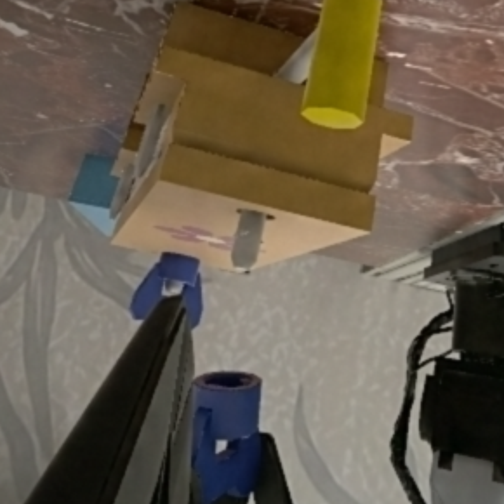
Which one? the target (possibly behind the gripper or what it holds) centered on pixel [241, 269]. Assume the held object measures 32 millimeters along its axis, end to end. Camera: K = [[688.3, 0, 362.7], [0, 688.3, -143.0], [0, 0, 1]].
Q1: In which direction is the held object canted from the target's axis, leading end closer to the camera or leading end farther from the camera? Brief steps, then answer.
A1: If it were straight, the held object would be seen about 90° from end-on
It's seen about 103° from end-on
Its back end leans 103 - 90 = 13° farther from the camera, so its leading end points closer to the camera
Answer: closer
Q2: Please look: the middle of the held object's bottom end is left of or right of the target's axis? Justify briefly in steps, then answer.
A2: Leading end at x=228, y=379, target at x=241, y=269
Gap along the axis ≈ 29.8 mm
Pushed straight on, it lands at x=251, y=270
Its miss has a component of 10.6 px right
Scale that way ≈ 2.94 px/mm
Offset = 10.6 / 2.94 = 3.6 mm
Answer: right
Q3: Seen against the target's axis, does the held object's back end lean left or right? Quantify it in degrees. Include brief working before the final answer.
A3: Leading end at x=228, y=379
20 mm back along its center line: x=220, y=460
If it were straight, that would be at x=209, y=463
The difference has a component of 9.9 px right
At about 3.35 px/mm, that's 9.9 / 3.35 = 3.0 mm
Its back end leans asin(3.0 / 20) = 9° that way, so its leading end points left
Answer: right, 9°
